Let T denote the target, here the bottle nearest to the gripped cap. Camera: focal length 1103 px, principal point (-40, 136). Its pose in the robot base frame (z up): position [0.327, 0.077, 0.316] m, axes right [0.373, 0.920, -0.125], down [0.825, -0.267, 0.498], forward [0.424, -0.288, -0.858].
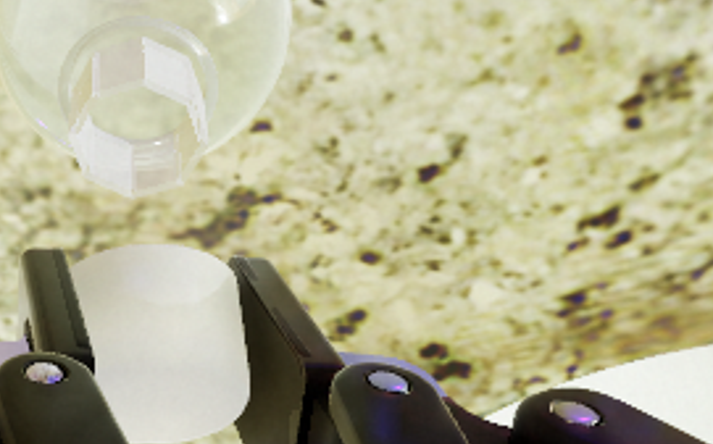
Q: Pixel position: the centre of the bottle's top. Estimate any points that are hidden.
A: (138, 140)

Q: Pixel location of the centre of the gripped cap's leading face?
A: (145, 292)

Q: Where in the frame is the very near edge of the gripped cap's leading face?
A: (145, 242)

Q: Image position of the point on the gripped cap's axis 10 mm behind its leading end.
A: (150, 351)

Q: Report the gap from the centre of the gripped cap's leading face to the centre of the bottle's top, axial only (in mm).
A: 21.2

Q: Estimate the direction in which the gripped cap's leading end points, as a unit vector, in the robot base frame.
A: [-0.37, 0.06, -0.93]

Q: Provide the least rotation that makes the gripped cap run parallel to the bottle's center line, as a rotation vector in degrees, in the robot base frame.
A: [-3, -22, 0]

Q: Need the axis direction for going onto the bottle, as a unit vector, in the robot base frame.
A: [0.00, 0.00, -1.00]

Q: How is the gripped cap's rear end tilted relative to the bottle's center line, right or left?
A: Right

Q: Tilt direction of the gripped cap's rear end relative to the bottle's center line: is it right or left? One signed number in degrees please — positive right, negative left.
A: 3

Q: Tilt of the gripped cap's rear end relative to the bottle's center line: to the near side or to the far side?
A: Far side

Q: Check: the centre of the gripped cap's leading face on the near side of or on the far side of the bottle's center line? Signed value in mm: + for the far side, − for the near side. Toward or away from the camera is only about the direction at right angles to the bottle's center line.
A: 14.7

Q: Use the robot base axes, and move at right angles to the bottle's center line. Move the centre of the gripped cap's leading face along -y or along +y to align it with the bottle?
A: +y

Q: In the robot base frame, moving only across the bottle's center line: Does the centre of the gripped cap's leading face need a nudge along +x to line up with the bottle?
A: No
